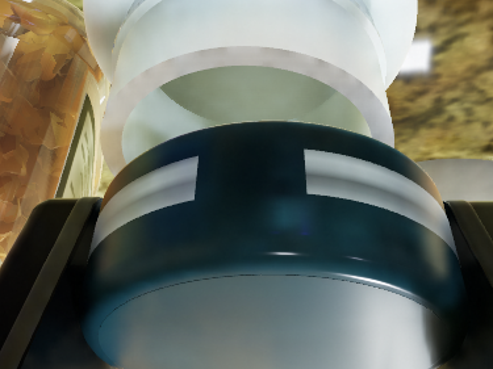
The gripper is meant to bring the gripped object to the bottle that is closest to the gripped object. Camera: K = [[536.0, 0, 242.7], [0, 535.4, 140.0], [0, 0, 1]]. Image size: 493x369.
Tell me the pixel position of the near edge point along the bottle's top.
(244, 44)

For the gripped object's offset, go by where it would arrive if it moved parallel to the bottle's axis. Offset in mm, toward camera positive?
-2 mm

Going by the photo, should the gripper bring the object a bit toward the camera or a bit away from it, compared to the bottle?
A bit toward the camera, 2 mm.

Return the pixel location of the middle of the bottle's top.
(246, 157)

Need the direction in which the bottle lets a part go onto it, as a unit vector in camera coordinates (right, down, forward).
[0.02, -0.77, 0.64]

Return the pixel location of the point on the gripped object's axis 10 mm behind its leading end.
(270, 313)

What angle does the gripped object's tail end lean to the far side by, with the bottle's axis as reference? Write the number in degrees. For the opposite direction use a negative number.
0

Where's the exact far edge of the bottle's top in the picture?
(247, 232)

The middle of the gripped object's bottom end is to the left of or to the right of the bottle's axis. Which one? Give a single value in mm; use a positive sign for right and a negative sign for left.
3

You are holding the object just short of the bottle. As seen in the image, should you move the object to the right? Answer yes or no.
No

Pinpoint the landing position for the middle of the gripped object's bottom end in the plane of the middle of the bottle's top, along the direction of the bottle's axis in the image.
(269, 167)

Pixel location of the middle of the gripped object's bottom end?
(269, 230)
